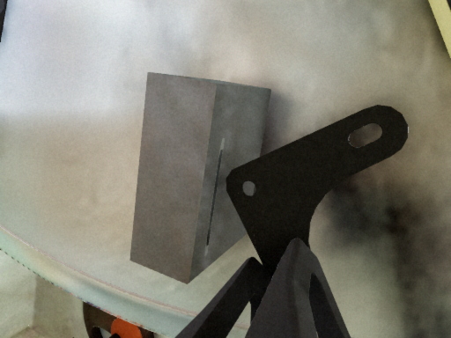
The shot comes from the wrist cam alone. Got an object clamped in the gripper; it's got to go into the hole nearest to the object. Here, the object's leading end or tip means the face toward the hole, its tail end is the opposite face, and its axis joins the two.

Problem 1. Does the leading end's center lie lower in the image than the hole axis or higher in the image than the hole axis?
higher
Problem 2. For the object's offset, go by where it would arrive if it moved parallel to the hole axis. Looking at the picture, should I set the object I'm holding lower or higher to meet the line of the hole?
lower
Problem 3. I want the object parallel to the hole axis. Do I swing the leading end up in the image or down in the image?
down
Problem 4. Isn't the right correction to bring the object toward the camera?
No
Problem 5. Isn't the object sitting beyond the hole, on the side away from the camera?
No
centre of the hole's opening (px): (213, 199)
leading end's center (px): (226, 178)
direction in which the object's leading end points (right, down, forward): [-0.85, -0.36, 0.39]
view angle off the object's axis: 68 degrees
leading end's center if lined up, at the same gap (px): (223, 202)
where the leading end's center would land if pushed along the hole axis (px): (215, 175)
